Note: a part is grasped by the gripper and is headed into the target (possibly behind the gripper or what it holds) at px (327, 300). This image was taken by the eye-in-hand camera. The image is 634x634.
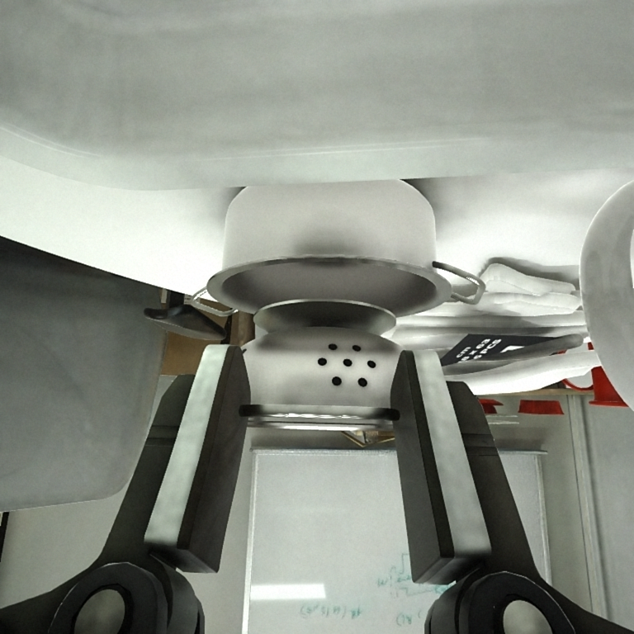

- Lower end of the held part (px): (324, 321)
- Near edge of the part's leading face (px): (324, 298)
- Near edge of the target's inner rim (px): (329, 263)
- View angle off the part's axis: 74°
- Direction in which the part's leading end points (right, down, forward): [0.02, -0.96, 0.28]
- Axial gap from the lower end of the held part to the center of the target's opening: 11.2 mm
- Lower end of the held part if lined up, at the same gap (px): (327, 325)
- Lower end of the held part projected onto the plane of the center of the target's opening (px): (325, 295)
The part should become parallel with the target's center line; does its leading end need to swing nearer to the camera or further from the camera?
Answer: Nearer
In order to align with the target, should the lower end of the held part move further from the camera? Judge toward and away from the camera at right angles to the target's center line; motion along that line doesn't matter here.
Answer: Yes
